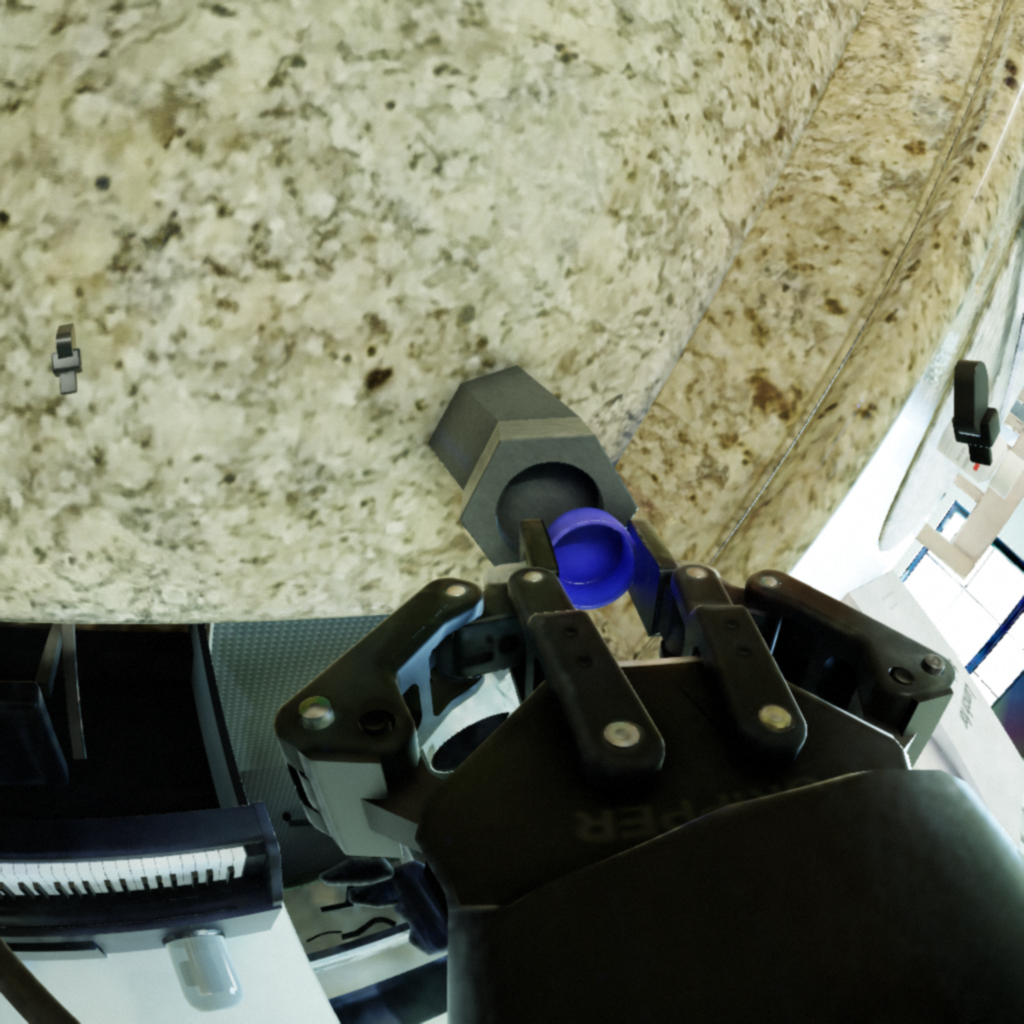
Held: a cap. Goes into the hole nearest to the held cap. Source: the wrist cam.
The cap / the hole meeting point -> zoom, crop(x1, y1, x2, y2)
crop(420, 400, 680, 660)
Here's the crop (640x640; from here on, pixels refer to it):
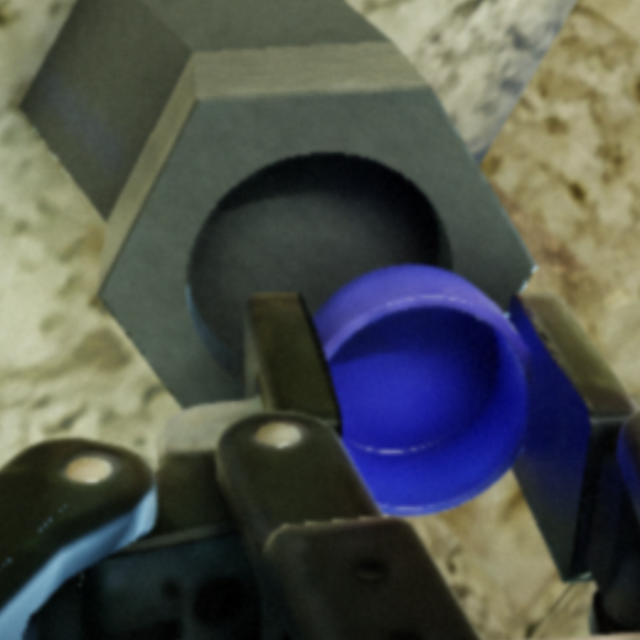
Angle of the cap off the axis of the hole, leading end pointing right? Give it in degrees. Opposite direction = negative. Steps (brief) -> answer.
Leading end at (399, 361)
10 mm back along its center line: (413, 390)
If it were straight, that would be at (412, 394)
The difference has a component of 2.2 px right
At about 7.95 px/mm, that's 2.2 / 7.95 = 0.3 mm
Its back end leans asin(0.3 / 10) = 2° that way, so its leading end points left
Final answer: -2
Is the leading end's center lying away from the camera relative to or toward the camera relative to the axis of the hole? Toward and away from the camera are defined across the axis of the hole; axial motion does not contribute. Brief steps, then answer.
Leading end at (399, 361), hole at (320, 281)
Gap along the axis ≈ 4.3 mm
Pushed straight in, it lands at (394, 348)
Its miss has a component of 87.0 px away from the camera
Scale that way ≈ 6.83 px/mm
Offset = 87.0 / 6.83 = 12.7 mm
Final answer: away
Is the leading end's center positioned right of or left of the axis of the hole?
right
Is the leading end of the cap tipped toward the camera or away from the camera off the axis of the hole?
away
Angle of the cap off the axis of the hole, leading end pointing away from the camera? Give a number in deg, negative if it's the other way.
3
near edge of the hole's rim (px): (277, 159)
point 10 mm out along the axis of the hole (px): (329, 310)
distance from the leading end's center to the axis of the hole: 14.3 mm
